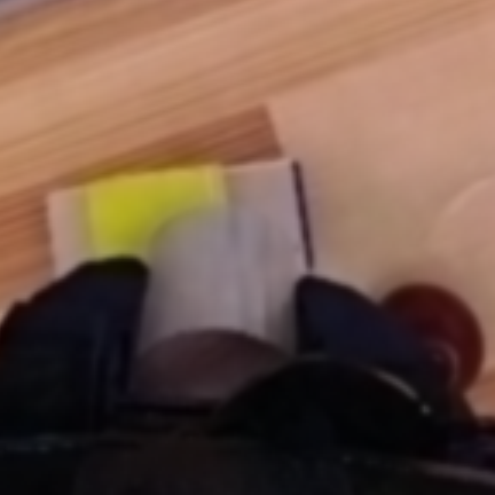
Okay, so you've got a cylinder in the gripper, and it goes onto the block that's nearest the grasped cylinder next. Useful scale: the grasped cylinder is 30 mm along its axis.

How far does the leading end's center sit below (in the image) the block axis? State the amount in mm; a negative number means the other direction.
0.6

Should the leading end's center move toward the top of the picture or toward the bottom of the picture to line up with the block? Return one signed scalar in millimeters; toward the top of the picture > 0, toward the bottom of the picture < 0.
0.6

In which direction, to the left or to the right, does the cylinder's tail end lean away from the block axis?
right

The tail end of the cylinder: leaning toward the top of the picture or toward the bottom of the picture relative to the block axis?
down

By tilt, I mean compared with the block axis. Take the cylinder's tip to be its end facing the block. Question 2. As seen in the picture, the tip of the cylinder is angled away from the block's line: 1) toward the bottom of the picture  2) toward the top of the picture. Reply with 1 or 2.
2

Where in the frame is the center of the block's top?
x=155, y=244

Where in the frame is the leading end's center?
x=221, y=263

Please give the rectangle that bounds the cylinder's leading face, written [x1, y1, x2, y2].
[142, 202, 299, 320]

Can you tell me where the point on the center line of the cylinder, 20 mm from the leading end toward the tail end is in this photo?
x=216, y=345

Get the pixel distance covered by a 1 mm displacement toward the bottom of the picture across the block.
4.8

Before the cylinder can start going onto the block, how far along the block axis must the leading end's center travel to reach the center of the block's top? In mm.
Unclear from nearly end-on: roughly 10 to 32 mm. A look from the side would help.

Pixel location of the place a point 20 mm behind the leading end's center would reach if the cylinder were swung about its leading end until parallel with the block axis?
x=210, y=279
